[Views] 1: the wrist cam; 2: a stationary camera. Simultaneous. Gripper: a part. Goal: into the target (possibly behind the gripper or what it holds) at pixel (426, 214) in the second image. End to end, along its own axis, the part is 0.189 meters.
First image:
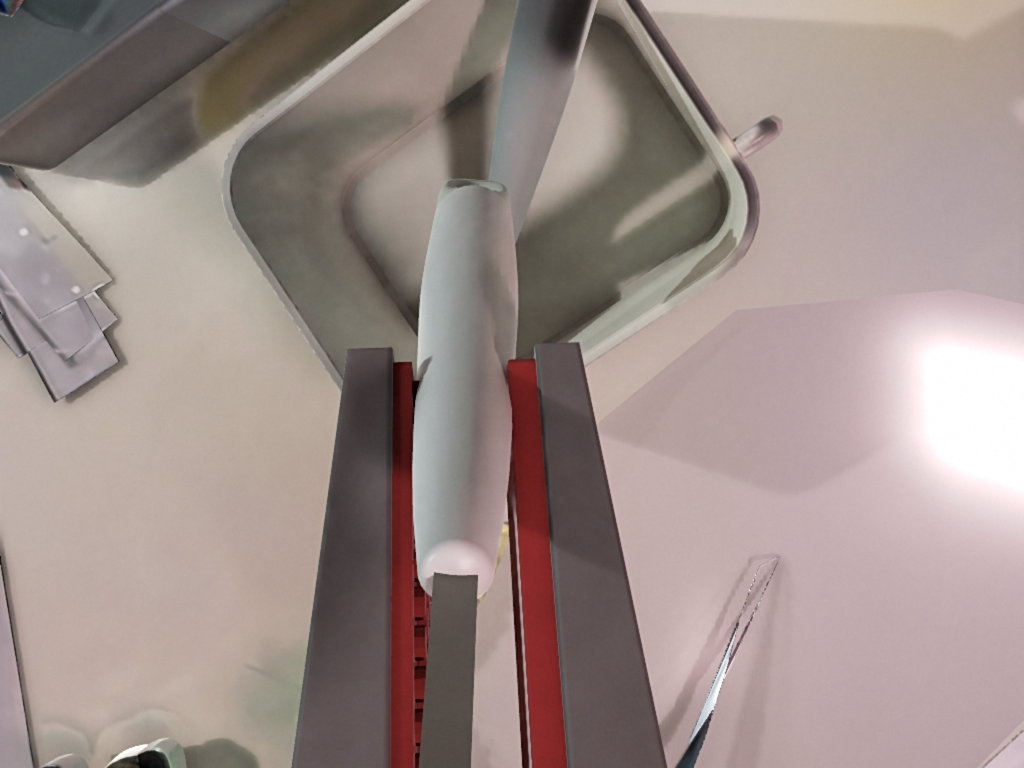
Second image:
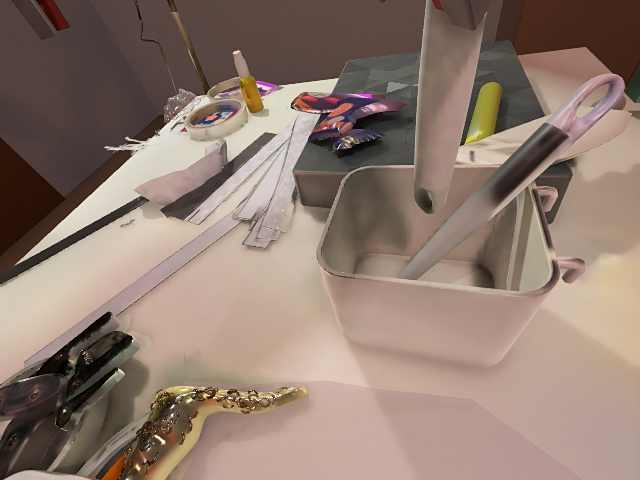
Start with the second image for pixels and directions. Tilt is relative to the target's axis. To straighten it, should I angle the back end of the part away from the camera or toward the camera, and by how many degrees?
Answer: Away from the camera, 17 degrees

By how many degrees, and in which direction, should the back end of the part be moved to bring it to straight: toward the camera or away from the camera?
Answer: 17°, away from the camera

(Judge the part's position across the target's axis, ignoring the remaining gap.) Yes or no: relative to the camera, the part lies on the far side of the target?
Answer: Yes

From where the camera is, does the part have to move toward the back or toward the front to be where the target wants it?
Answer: front
